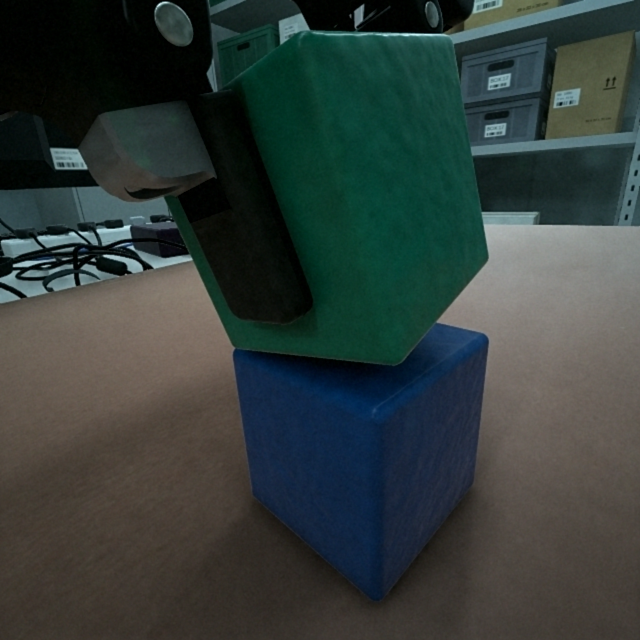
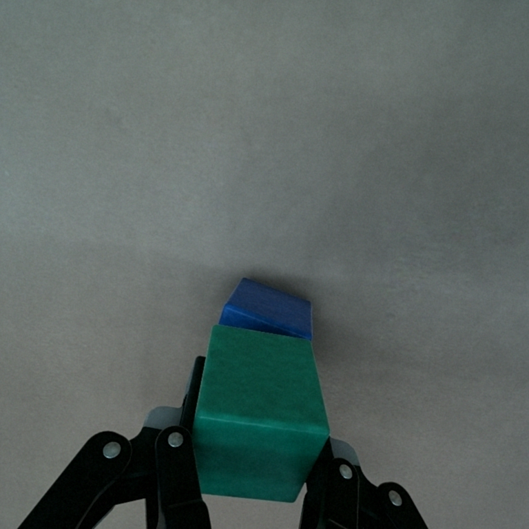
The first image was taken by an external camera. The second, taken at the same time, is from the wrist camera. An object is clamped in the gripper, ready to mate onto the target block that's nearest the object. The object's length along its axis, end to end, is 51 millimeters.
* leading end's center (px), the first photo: [360, 307]
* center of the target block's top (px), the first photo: [360, 339]
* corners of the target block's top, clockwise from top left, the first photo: [229, 346], [351, 300], [491, 332], [377, 415]
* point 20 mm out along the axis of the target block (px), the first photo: [359, 264]
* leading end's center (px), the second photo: [252, 366]
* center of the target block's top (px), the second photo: [254, 358]
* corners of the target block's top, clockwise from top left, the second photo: [224, 304], [313, 336], [282, 408], [200, 377]
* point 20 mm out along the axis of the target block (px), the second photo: [248, 379]
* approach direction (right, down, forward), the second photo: [0.13, -0.26, 0.96]
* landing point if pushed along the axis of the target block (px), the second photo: [255, 357]
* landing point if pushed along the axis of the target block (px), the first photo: [361, 340]
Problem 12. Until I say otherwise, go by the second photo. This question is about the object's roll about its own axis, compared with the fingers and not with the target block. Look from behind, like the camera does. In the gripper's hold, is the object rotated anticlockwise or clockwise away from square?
It's rotated anticlockwise by 6 degrees.
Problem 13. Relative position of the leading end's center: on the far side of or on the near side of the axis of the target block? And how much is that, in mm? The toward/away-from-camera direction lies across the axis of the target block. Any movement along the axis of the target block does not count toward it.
0.5 mm to the near side
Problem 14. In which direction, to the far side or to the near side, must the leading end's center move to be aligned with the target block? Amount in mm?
0.5 mm to the far side
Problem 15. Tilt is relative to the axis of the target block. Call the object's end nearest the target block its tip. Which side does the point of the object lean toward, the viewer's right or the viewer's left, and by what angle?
The viewer's left, 11°
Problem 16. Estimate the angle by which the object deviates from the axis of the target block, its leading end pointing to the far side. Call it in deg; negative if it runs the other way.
-11
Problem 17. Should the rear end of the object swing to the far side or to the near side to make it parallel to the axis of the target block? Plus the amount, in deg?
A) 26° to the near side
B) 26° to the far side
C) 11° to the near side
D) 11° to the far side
C
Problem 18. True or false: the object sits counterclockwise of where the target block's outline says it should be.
True.
